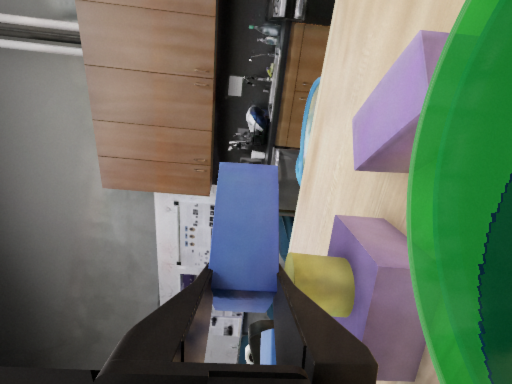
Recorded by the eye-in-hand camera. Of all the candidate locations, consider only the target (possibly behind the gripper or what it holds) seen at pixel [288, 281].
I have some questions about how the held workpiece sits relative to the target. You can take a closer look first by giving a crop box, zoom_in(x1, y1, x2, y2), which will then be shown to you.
zoom_in(130, 154, 360, 384)
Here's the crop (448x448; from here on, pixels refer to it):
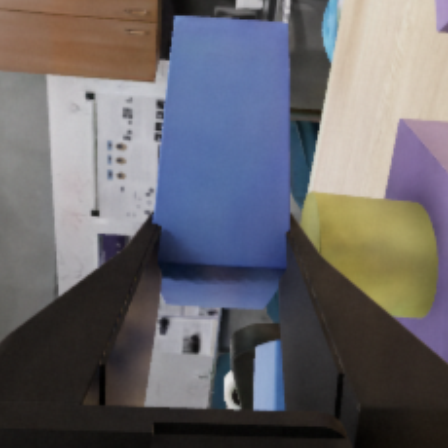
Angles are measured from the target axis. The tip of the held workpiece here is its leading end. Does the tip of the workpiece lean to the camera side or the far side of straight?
It leans to the camera side, by 2°.
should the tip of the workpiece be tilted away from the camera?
yes
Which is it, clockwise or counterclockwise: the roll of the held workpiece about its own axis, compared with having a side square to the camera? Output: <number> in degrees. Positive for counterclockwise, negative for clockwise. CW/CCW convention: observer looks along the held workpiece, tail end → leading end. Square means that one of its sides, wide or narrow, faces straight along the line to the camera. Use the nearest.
+20
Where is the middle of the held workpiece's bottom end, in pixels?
(275, 175)
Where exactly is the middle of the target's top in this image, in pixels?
(308, 248)
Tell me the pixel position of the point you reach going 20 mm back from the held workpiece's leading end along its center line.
(217, 173)
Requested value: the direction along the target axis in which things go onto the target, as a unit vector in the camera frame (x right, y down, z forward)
[0.99, 0.07, 0.07]
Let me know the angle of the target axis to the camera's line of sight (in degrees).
79
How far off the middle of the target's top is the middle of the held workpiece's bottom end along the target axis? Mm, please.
12 mm
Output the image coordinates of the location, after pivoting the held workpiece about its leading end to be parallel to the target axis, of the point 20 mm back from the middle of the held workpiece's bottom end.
(217, 172)
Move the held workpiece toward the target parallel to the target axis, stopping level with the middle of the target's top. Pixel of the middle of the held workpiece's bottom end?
(311, 178)
